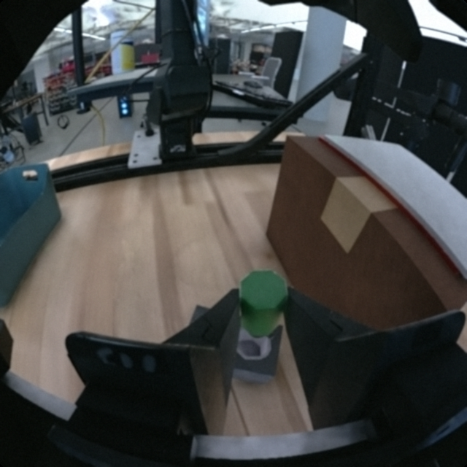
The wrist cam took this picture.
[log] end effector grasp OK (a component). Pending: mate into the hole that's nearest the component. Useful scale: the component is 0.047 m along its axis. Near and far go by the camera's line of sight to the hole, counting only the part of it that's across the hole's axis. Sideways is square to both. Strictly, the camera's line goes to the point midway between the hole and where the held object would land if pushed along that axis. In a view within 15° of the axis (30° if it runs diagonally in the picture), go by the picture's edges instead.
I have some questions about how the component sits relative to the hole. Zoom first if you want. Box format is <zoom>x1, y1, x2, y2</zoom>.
<zoom>210, 270, 310, 370</zoom>
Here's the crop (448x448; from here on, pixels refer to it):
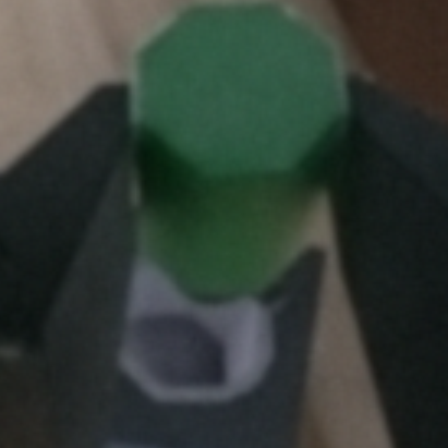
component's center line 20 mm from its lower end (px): (224, 199)
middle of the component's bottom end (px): (215, 262)
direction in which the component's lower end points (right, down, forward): [0.04, 0.71, 0.70]
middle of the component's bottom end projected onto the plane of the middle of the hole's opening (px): (192, 313)
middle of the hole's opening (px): (190, 323)
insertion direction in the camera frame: [-0.07, 0.71, 0.70]

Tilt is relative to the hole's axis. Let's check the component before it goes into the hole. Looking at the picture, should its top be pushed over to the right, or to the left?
Right

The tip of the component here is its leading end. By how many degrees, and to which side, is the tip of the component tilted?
6° to the right

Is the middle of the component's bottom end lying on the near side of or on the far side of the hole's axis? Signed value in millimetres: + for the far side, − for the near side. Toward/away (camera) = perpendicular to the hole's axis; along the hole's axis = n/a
1.5

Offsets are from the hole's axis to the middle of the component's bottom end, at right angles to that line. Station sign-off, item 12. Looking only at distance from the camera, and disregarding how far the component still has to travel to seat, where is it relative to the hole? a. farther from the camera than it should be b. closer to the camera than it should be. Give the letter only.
a
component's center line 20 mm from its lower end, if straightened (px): (242, 200)
